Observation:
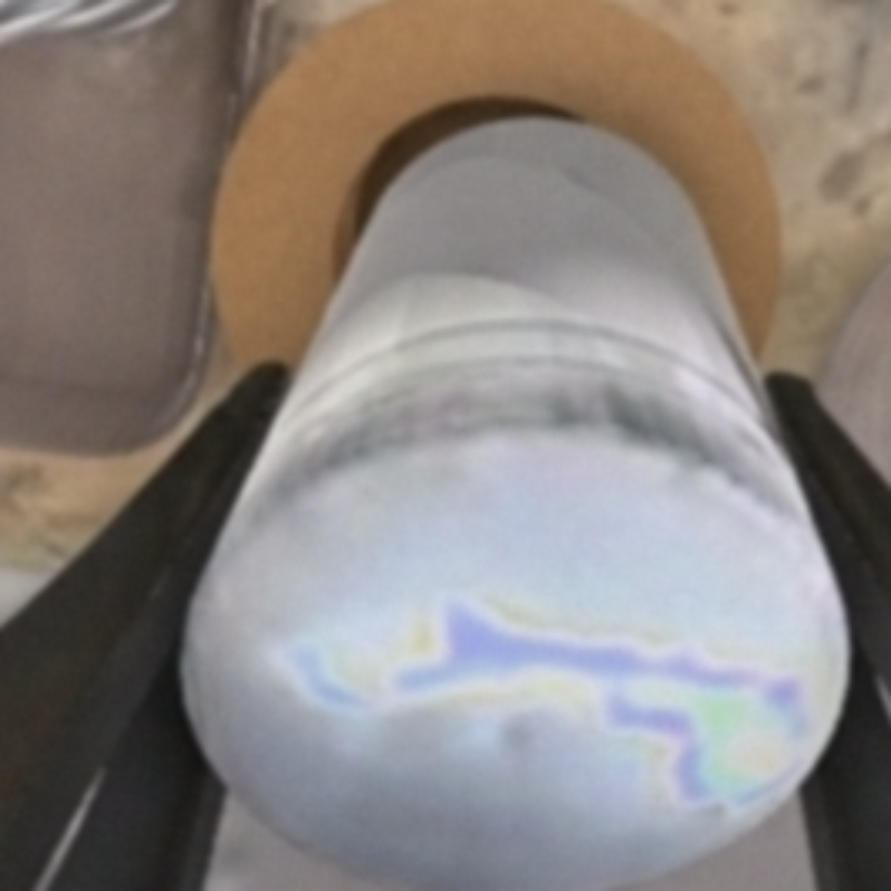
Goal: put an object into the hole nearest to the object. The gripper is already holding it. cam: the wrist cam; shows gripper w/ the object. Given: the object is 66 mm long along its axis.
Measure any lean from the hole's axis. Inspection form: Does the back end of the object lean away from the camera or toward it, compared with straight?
The back end leans 11° away from the camera.
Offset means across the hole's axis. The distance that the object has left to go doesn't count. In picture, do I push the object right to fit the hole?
No
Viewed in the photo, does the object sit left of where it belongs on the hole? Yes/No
No
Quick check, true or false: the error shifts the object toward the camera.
True
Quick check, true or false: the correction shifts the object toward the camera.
False
